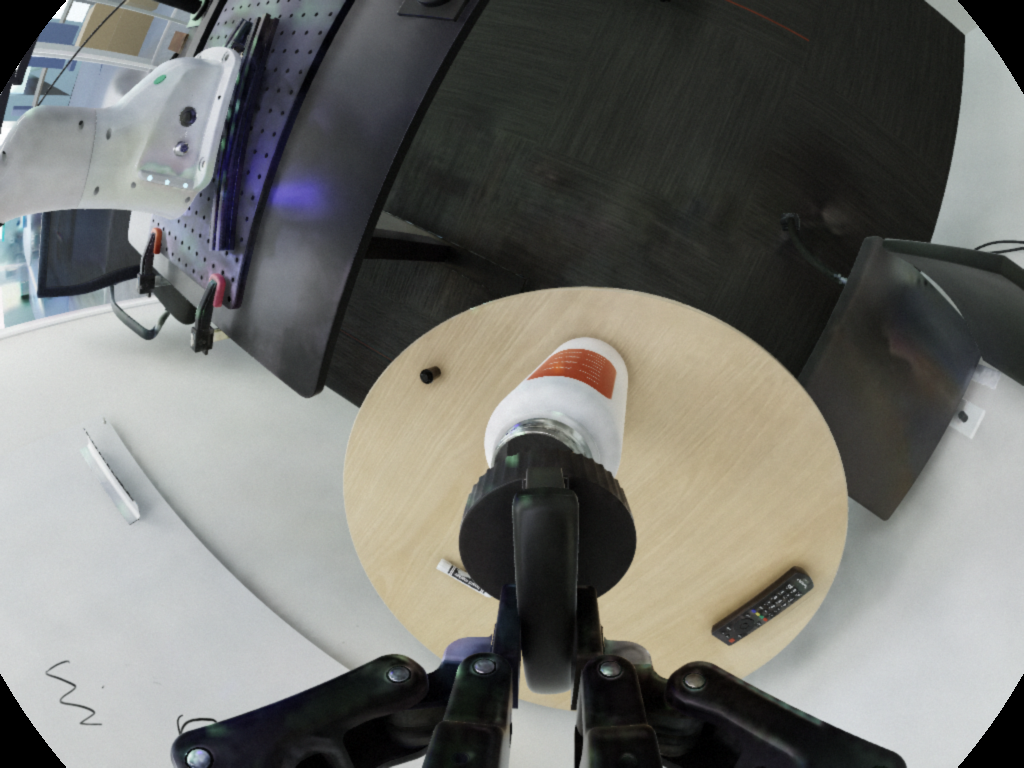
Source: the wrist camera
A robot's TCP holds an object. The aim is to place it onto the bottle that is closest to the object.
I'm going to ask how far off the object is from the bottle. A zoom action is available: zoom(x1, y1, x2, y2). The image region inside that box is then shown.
zoom(360, 330, 740, 710)
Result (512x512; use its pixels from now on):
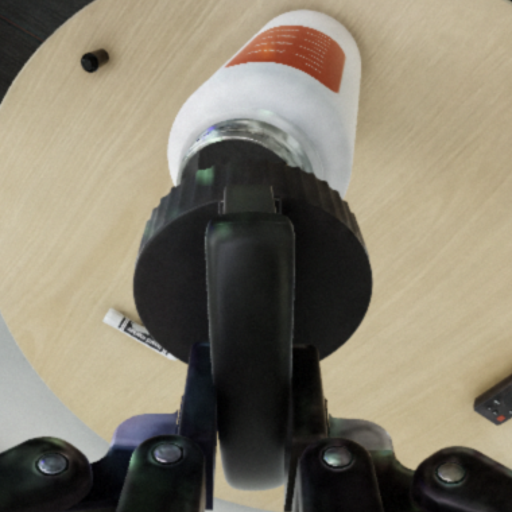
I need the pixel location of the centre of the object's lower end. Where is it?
(251, 257)
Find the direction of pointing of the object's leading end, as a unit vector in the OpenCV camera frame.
[0.07, -0.27, 0.96]
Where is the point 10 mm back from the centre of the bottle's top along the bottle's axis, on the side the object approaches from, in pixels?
(233, 209)
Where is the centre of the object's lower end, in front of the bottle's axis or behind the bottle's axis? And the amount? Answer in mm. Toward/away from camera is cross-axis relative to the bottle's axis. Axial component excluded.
in front, 18.4 mm
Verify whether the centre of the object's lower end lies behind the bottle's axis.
no
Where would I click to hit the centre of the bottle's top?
(239, 198)
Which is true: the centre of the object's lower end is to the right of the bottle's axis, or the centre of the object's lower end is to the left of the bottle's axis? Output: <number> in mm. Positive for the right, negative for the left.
13.1
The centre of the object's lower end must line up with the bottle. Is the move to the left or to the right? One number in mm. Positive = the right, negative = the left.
-13.1
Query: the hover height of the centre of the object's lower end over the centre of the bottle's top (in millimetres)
59.7 mm
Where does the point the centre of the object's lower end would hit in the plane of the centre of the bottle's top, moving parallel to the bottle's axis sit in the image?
(283, 175)
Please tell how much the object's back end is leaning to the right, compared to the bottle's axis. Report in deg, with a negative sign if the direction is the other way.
13
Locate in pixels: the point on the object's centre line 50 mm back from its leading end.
(252, 374)
